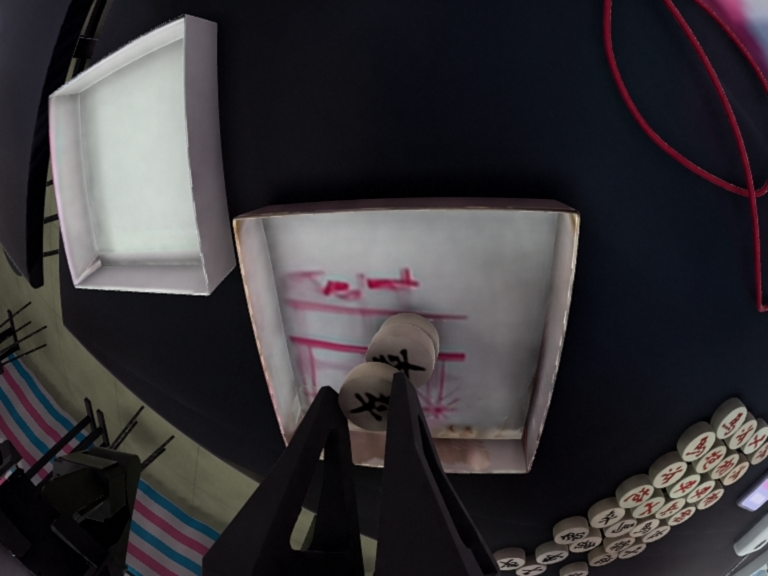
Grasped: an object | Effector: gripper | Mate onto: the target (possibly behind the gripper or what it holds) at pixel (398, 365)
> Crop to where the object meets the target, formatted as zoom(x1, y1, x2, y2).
zoom(280, 280, 460, 460)
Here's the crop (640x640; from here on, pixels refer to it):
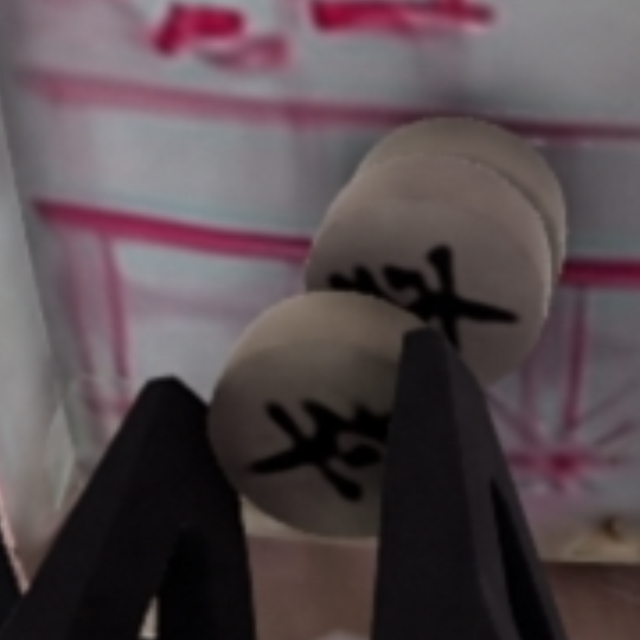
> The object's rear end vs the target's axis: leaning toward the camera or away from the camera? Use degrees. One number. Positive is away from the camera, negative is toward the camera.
-4
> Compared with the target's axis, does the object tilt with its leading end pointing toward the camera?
No
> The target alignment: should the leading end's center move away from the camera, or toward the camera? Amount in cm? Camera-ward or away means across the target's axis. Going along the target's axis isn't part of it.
1.17 cm toward
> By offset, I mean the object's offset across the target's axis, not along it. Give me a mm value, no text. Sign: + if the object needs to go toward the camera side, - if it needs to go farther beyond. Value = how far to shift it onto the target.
11.7
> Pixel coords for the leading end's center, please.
[347, 391]
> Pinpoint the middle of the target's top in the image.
[421, 305]
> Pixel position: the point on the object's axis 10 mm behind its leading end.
[329, 444]
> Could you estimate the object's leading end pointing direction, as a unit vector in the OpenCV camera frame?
[0.17, -0.30, 0.94]
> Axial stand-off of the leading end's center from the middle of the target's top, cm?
0.33 cm
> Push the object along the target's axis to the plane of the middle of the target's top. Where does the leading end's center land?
[353, 373]
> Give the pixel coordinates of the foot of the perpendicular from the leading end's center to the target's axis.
[417, 322]
